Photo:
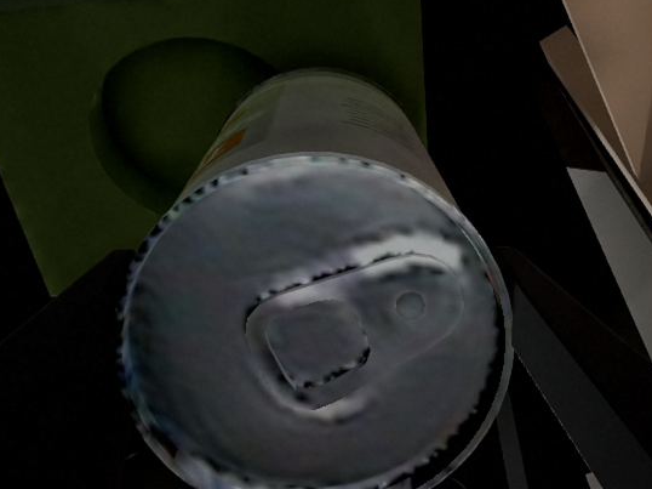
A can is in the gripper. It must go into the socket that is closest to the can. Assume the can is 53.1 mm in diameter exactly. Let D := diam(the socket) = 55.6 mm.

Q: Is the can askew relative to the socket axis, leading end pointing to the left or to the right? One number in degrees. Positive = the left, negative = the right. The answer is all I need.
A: -3
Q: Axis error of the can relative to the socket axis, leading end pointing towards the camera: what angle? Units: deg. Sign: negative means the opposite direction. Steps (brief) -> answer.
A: Leading end at (318, 173)
50 mm back along its center line: (317, 247)
If it were straight, that would be at (315, 321)
The difference has a component of 64.3 px nearer to the camera
At about 4.07 px/mm, that's 64.3 / 4.07 = 15.8 mm
Its back end leans asin(15.8 / 50) = 18° that way, so its leading end points further from the camera
Final answer: -18
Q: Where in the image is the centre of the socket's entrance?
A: (200, 137)
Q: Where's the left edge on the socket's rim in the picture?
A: (89, 121)
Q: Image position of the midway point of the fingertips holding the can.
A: (315, 279)
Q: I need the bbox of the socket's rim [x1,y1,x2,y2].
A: [89, 37, 308, 223]
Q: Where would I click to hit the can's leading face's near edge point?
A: (338, 68)
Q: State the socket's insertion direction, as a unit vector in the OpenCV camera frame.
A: [-0.01, -0.52, 0.85]
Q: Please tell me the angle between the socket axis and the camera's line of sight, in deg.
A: 33
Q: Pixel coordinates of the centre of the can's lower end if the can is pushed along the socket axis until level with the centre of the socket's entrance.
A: (319, 151)
